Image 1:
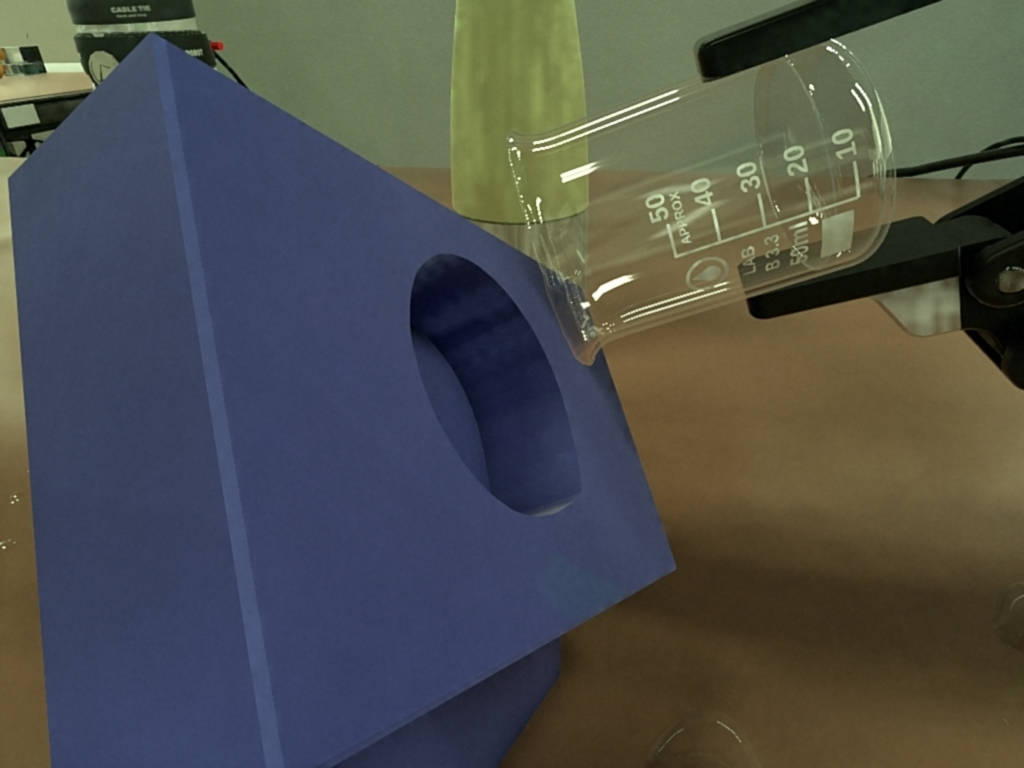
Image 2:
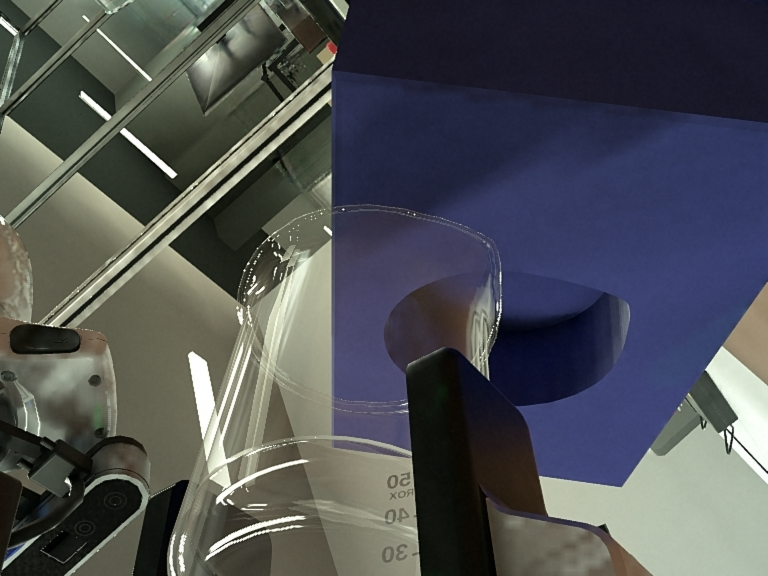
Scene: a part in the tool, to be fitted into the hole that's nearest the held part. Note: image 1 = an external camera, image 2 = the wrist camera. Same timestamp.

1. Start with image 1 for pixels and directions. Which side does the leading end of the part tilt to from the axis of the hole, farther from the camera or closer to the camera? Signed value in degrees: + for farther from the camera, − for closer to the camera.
-13

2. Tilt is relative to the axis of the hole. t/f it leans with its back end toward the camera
false

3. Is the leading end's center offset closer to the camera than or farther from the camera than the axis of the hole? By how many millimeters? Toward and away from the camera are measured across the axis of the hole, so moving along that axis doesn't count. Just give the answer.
Farther, 26 mm

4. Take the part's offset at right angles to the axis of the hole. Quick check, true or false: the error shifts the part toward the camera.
False

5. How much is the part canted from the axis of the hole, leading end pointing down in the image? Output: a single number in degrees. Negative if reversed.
-8

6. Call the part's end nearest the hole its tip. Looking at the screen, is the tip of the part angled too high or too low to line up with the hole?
Too high

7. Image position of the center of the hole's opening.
[508, 390]

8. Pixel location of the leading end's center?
[547, 260]

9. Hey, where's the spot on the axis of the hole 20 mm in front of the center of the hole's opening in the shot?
[608, 346]

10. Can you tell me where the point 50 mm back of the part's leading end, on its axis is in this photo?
[793, 177]

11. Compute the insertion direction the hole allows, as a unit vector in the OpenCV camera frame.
[-0.83, 0.36, 0.42]

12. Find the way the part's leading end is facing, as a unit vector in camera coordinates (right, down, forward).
[-0.94, 0.28, 0.19]

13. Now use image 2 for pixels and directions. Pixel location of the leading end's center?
[377, 311]

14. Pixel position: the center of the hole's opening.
[508, 344]

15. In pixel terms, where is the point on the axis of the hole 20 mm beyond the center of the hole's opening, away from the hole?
[506, 429]

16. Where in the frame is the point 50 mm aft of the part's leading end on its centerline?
[352, 538]

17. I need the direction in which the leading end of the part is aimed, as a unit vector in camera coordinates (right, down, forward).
[0.06, -0.59, 0.80]

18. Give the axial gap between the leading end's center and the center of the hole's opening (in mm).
9 mm

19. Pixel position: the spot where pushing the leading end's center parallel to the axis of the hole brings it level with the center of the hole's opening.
[382, 275]

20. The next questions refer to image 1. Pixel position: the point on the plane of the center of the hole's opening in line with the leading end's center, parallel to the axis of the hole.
[513, 278]

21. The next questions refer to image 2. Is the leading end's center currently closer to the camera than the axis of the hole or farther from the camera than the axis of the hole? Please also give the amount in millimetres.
Closer, 19 mm
